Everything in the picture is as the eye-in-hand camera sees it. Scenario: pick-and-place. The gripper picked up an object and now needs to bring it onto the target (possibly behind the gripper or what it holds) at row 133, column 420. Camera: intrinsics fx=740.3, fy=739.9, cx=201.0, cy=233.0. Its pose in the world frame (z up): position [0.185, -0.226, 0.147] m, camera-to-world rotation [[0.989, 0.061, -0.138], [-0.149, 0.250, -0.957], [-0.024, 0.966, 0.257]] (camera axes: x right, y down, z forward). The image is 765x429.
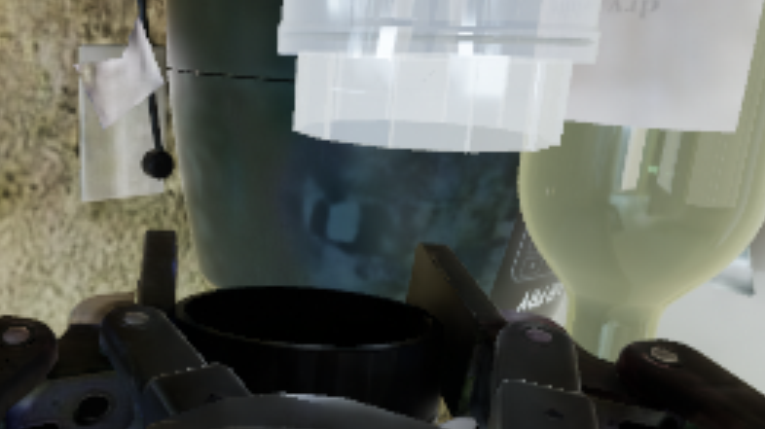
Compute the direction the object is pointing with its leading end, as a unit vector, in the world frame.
[-0.01, -0.13, -0.99]
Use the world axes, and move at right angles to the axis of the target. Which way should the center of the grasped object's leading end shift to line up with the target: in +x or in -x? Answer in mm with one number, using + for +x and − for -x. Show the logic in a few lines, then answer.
Move right ≈ 19.5 mm, along [1.00, 0.07, 0.00]
Move away from the camera ≈ 3.7 mm, along [0.07, -1.00, 0.00]
x: 19.5 × 1.0 + 3.7 × 0.07 = 19.8 mm
Answer: 19.8
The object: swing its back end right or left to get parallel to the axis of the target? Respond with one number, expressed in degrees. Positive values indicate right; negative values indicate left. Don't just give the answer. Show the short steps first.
Leading end at (305, 311)
10 mm back along its center line: (302, 358)
If it were straight, that would be at (302, 356)
The difference has a component of 1.0 px right
At about 4.83 px/mm, that's 1.0 / 4.83 = 0.2 mm
Its back end leans asin(0.2 / 10) = 1° that way, so its leading end points left
Answer: -1
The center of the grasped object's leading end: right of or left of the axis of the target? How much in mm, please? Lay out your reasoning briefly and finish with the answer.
Leading end at (305, 311), target at (420, 133)
Gap along the axis ≈ 37.5 mm
Pushed straight on, it lands at (317, 130)
Its miss has a component of 103.2 px left
Scale that way ≈ 5.3 px/mm
Offset = 103.2 / 5.3 = 19.5 mm
Answer: 19.5 mm left
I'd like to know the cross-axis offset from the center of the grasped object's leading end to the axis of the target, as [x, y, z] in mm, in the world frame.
[19.7, -2.2, 0.0]
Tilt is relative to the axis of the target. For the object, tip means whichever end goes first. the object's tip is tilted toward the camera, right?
no
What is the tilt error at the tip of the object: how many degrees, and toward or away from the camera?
7° away from the camera
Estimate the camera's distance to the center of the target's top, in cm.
15.0 cm
